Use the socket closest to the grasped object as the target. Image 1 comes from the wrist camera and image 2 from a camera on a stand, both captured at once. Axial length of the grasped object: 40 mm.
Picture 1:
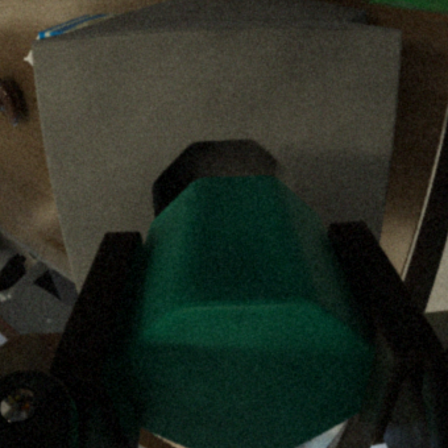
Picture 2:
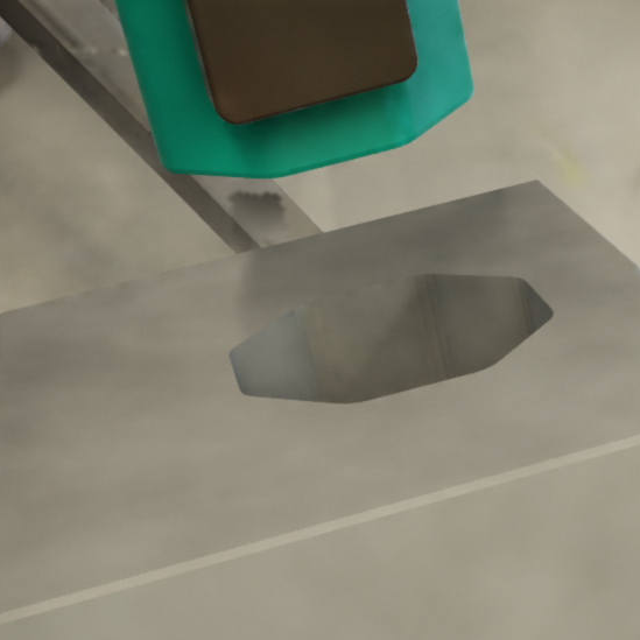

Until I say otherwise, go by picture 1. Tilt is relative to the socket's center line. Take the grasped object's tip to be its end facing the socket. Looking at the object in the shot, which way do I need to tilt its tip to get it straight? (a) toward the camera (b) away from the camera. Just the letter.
a
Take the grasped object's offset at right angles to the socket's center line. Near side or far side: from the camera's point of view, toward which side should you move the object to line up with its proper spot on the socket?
Far side
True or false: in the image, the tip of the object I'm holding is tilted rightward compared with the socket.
True
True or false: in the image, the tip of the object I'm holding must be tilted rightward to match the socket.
False
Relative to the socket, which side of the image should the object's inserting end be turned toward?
Left
